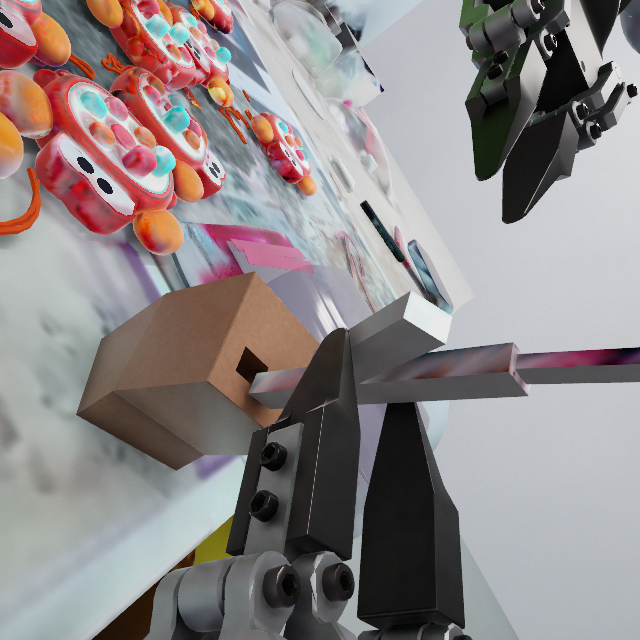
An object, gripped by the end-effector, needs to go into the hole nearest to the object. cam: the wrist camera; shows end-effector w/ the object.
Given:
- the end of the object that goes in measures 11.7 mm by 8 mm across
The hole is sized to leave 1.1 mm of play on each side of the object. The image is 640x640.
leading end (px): (263, 391)
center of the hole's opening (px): (252, 369)
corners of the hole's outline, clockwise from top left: (245, 346), (268, 367), (259, 392), (235, 370)
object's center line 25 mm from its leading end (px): (315, 387)
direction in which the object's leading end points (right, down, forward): [-0.73, 0.13, 0.67]
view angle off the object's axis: 41°
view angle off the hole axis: 48°
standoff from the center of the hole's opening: 2.8 mm
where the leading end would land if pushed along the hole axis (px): (257, 391)
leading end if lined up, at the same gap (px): (258, 368)
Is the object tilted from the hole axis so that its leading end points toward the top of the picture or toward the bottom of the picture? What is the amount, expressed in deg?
0°
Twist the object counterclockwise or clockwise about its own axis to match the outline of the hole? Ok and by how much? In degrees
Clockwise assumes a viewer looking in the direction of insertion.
1° clockwise
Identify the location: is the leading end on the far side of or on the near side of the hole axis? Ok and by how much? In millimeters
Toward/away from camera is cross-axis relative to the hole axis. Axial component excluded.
1.4 mm to the far side
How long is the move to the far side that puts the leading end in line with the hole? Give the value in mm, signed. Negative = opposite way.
-1.4
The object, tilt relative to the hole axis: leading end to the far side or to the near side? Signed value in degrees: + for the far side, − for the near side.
8
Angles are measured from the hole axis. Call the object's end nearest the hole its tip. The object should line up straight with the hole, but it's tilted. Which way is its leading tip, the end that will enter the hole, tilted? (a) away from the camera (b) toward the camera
a
